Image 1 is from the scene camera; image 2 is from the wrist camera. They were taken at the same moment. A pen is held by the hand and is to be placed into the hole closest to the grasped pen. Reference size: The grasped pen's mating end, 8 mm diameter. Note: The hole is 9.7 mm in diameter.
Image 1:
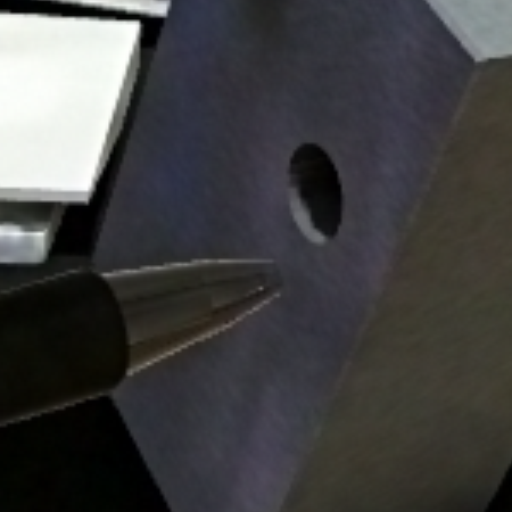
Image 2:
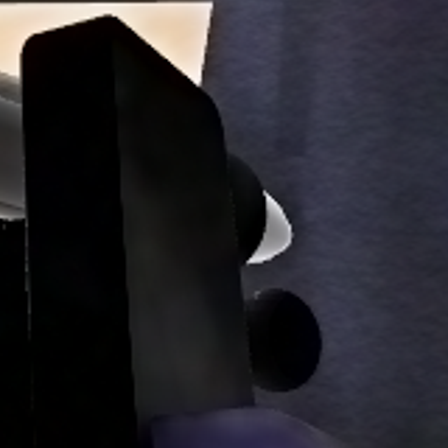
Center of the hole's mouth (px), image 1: (314,193)
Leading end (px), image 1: (273,277)
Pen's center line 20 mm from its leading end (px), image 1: (70,337)
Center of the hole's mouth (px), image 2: (275,339)
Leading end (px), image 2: (275,233)
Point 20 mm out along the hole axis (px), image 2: (199,345)
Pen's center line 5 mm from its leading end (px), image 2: (258,228)
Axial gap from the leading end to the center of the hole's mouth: 1.8 mm
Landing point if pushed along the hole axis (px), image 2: (281,234)
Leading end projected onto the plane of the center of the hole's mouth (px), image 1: (289,273)
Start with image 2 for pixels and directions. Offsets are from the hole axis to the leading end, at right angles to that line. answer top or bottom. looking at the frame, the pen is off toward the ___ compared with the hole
top
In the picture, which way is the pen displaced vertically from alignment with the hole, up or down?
Up
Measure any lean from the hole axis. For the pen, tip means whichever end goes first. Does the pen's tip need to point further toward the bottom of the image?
No
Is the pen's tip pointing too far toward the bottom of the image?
Yes
